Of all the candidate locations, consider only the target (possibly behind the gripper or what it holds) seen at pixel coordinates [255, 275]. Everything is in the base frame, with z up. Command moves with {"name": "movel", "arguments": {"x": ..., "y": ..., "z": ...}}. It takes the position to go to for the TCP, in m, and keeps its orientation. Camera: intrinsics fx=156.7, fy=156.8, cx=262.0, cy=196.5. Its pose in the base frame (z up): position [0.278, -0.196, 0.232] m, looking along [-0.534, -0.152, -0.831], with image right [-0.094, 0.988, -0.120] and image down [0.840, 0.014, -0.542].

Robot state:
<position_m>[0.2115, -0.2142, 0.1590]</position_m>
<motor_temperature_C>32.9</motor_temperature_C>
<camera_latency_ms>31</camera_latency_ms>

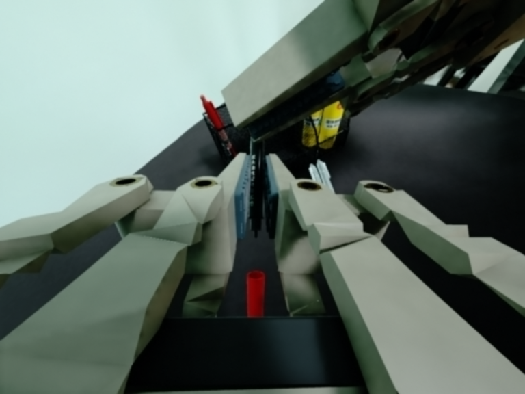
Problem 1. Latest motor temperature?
32.9 C
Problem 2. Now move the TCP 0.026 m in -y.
{"name": "movel", "arguments": {"x": 0.2115, "y": -0.2402, "z": 0.1590}}
